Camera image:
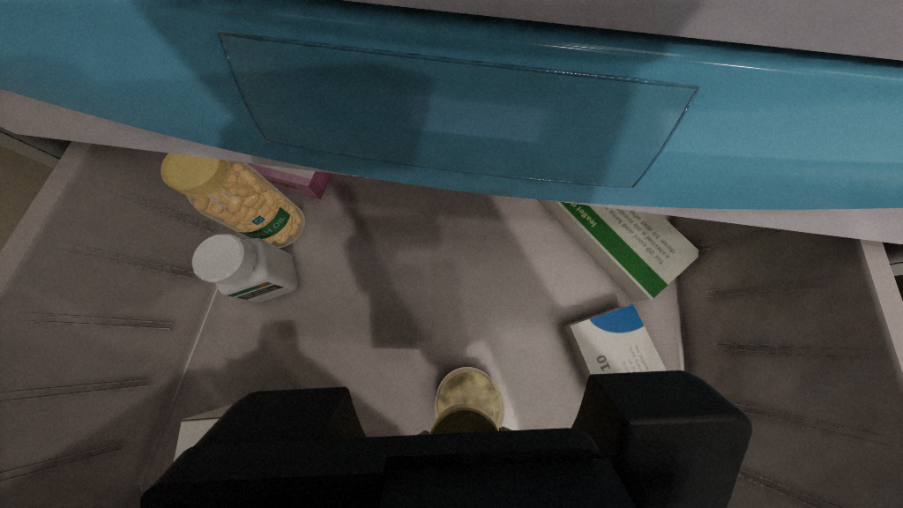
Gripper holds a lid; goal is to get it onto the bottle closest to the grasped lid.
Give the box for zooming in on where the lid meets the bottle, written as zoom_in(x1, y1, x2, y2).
zoom_in(380, 328, 560, 508)
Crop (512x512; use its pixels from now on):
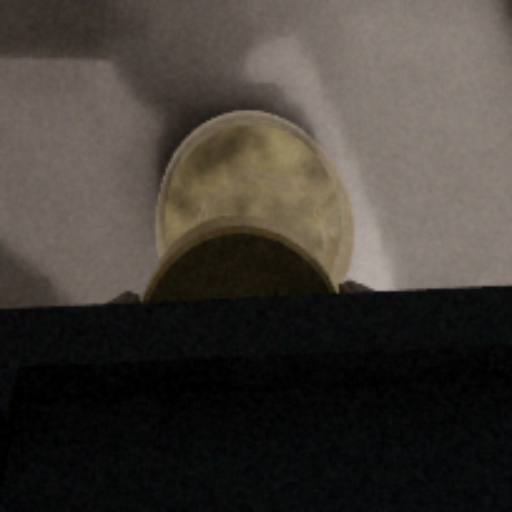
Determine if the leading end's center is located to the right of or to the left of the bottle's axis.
Left
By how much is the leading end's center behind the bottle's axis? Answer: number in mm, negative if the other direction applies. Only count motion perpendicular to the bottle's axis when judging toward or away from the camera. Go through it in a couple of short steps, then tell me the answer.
Leading end at (240, 328), bottle at (264, 254)
Gap along the axis ≈ 21.3 mm
Pushed straight on, it lands at (234, 290)
Its miss has a component of 27.1 px away from the viewer
Scale that way ≈ 5.43 px/mm
Offset = 27.1 / 5.43 = 5.0 mm
Answer: 5.0
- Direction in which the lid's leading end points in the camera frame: [0.01, 0.30, 0.95]
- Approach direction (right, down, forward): [-0.01, 0.29, 0.96]
